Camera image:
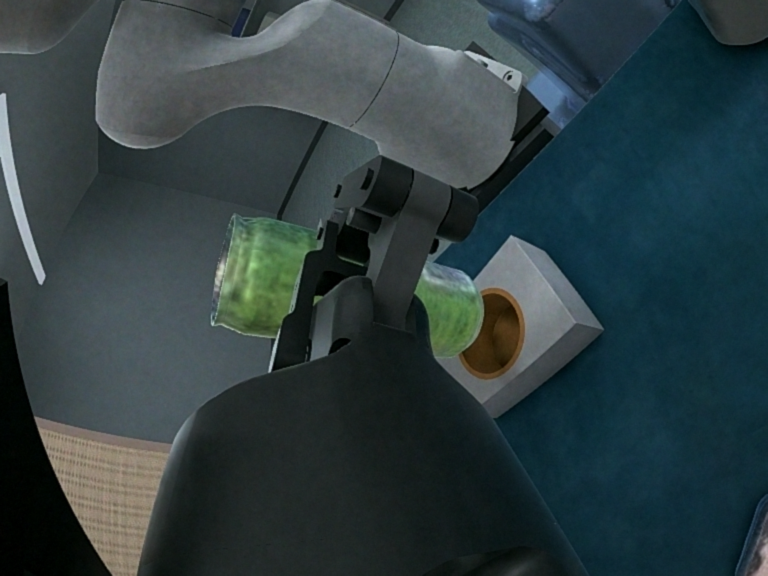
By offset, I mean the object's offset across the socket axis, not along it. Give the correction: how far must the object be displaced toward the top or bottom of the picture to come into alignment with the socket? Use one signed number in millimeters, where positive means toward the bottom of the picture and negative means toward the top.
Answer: +9 mm

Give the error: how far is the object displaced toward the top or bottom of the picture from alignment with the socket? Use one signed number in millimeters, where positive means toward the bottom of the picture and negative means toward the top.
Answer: -9 mm
